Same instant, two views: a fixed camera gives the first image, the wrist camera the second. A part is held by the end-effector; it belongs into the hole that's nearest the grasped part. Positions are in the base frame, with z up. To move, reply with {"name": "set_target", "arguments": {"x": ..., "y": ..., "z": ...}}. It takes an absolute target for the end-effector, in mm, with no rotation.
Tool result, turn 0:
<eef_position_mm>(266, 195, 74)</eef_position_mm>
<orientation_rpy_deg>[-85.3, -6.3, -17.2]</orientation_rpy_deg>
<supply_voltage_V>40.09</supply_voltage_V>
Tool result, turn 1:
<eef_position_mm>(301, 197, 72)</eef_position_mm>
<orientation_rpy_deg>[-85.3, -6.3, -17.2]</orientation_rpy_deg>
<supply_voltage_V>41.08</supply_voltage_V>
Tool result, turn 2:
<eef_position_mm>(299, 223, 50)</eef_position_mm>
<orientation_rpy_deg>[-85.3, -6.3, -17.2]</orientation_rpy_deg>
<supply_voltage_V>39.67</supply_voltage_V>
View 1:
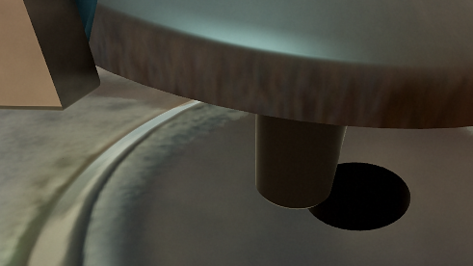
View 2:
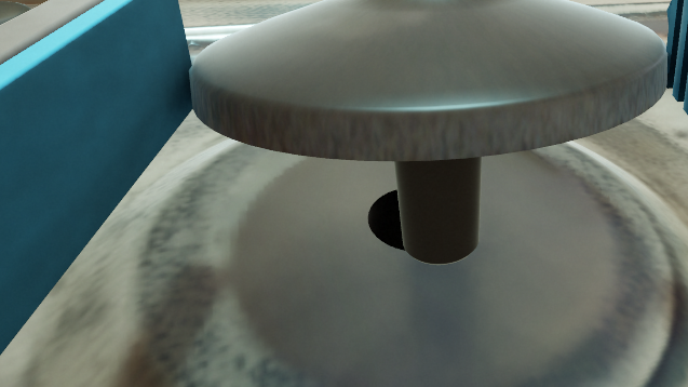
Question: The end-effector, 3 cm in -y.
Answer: {"name": "set_target", "arguments": {"x": 299, "y": 193, "z": 50}}
